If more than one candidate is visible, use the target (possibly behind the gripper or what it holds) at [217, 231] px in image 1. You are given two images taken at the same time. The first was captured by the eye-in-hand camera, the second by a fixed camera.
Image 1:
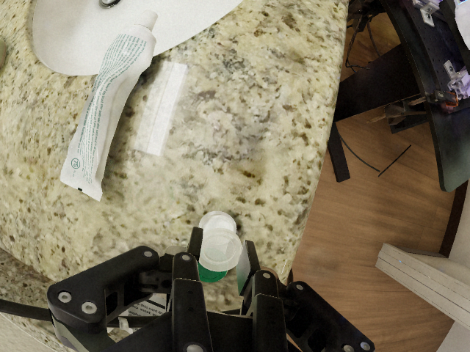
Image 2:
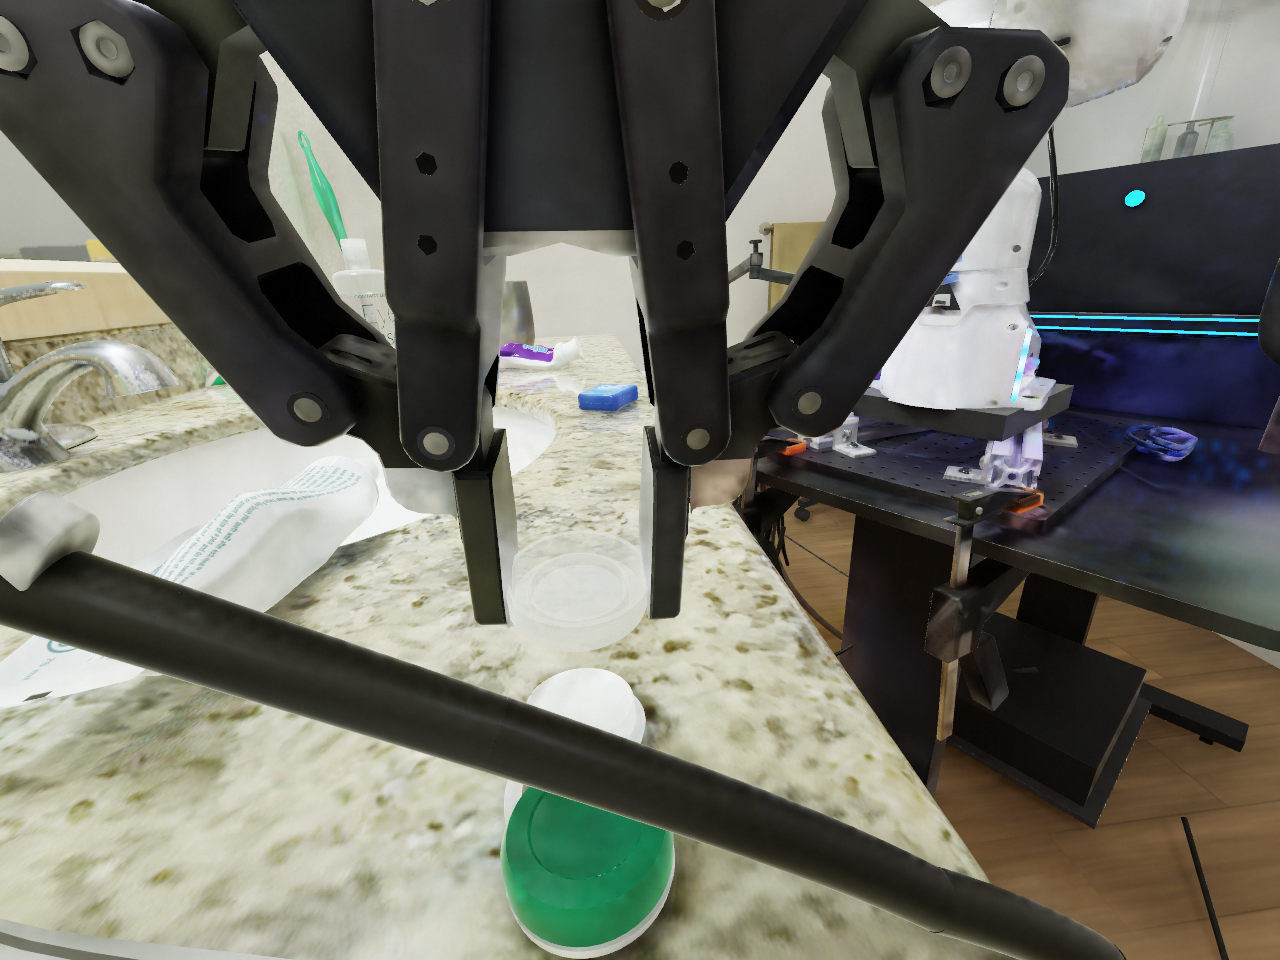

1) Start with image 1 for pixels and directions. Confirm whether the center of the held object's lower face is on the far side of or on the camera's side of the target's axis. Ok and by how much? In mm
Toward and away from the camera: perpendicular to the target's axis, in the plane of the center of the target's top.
Far side, 3 mm

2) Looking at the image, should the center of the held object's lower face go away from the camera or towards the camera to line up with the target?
Towards

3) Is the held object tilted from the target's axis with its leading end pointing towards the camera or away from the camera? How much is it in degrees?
Towards, 10°

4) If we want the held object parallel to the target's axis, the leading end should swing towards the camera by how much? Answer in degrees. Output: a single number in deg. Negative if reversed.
-10

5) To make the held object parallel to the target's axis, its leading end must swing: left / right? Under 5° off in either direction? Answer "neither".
neither
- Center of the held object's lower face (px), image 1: (219, 247)
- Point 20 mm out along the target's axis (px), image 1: (217, 238)
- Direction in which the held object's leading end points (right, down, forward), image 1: [-0.07, -0.23, 0.97]
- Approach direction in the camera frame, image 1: [-0.06, -0.05, 1.00]
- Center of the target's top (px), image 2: (579, 701)
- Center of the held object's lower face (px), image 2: (578, 597)
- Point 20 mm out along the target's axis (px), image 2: (572, 634)
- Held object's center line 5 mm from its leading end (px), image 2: (578, 580)
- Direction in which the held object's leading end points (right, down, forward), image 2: [-0.04, 0.86, 0.50]
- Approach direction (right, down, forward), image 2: [0.04, 0.93, 0.35]
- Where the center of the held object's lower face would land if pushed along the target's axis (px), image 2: (589, 706)
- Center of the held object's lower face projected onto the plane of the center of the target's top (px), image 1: (219, 234)

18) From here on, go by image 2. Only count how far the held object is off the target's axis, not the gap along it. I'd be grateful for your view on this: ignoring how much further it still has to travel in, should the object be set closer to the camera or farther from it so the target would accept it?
farther

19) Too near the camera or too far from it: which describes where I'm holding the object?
Too near the camera.
